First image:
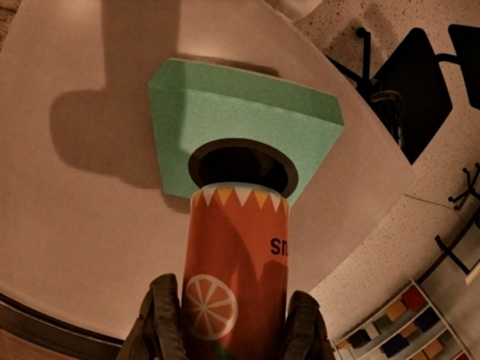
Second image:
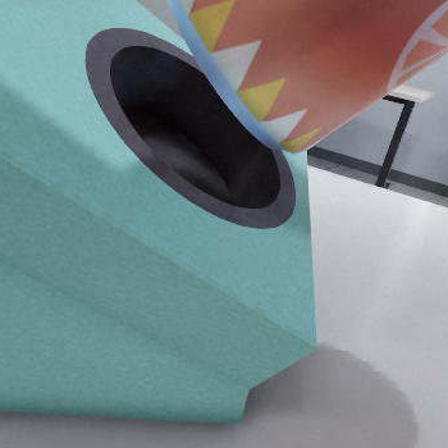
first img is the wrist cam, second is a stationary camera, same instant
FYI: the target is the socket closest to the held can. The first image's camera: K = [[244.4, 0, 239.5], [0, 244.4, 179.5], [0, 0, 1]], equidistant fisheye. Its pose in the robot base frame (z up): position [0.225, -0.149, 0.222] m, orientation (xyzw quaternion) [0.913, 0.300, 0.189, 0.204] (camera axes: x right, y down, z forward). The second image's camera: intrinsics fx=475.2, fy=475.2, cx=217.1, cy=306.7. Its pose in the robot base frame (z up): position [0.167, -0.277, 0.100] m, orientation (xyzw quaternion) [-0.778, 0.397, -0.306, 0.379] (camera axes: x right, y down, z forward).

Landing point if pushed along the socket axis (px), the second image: (191, 115)
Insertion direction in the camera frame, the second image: [-0.60, 0.49, 0.63]
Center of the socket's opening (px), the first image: (242, 178)
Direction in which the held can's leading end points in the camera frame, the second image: [-0.78, 0.45, 0.43]

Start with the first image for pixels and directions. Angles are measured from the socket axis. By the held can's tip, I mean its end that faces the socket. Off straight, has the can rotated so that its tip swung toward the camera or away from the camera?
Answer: Toward the camera
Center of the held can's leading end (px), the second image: (225, 71)

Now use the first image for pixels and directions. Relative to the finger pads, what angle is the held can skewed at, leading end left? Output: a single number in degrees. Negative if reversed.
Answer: 2
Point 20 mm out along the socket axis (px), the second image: (242, 77)
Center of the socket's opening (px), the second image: (204, 125)
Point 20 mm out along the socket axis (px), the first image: (238, 201)
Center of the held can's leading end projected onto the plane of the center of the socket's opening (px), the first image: (243, 174)
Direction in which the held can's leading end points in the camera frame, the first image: [0.06, -0.93, 0.35]

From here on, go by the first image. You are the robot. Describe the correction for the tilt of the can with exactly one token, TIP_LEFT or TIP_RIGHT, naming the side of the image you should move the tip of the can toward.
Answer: TIP_RIGHT

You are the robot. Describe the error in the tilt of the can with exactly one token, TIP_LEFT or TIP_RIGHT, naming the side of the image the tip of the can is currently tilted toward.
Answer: TIP_LEFT

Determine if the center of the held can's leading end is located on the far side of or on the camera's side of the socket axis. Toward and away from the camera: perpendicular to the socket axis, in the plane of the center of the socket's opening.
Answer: Camera's side

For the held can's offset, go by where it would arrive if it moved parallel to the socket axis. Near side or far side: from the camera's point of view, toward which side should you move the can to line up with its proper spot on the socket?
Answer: Far side
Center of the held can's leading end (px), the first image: (240, 194)
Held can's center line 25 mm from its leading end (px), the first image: (238, 230)
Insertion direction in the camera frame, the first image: [0.14, -0.80, 0.58]

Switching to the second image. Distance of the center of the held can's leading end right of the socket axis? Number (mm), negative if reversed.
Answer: -5.2
